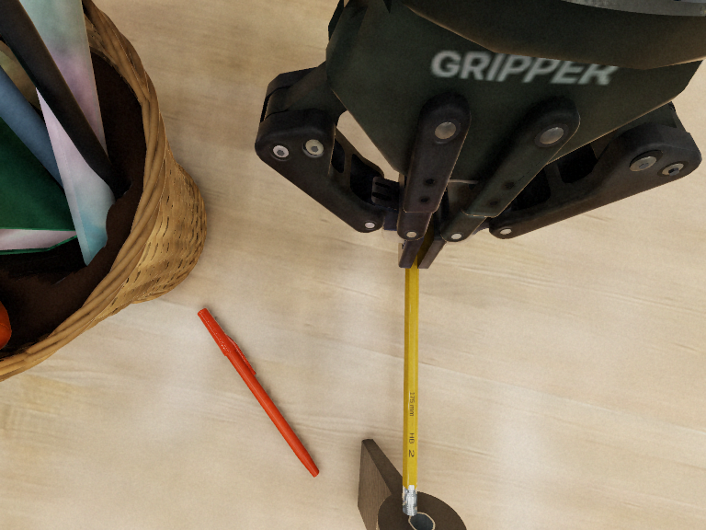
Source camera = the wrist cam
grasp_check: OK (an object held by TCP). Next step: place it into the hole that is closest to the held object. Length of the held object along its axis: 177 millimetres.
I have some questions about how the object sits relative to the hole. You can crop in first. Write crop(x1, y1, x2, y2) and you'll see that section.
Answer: crop(370, 430, 470, 530)
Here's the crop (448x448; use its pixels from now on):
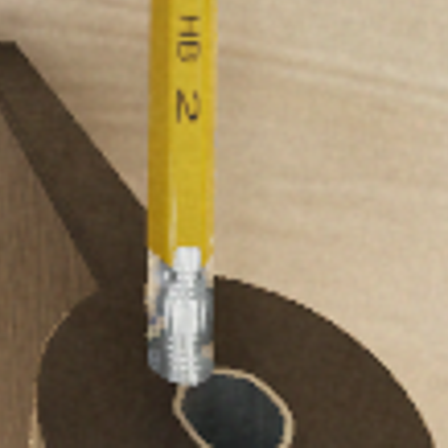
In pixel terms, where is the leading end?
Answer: [180, 361]
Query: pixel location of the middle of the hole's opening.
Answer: [233, 413]
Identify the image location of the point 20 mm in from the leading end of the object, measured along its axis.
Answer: [182, 175]
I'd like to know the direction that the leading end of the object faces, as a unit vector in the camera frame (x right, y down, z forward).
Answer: [-0.03, 0.99, -0.13]
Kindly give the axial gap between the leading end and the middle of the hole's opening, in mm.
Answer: 5 mm
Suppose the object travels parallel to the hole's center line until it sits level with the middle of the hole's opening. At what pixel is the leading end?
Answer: [178, 403]
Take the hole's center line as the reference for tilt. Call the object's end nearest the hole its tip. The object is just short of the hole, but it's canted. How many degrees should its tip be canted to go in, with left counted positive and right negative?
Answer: +3°
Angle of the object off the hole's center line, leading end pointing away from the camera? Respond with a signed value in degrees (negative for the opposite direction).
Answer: -4
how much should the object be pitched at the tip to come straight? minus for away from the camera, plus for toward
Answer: -4°
